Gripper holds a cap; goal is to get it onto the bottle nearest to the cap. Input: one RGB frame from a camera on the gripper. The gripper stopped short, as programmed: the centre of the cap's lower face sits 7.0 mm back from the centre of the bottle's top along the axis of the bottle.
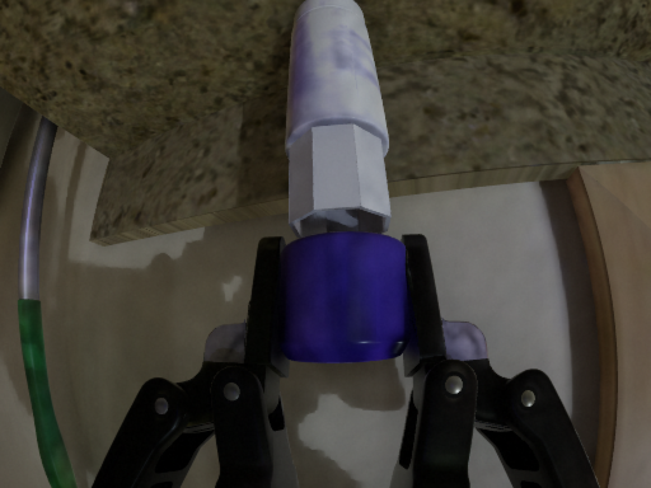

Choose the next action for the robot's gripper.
It's lined up and straight, so push it straight on.

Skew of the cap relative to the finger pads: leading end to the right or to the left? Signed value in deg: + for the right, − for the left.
0
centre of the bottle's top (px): x=341, y=227
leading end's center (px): x=343, y=249
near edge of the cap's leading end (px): x=342, y=228
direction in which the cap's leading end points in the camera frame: [-0.02, -0.96, 0.29]
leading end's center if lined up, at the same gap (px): x=342, y=249
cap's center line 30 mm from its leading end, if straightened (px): x=348, y=354
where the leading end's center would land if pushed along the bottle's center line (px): x=342, y=227
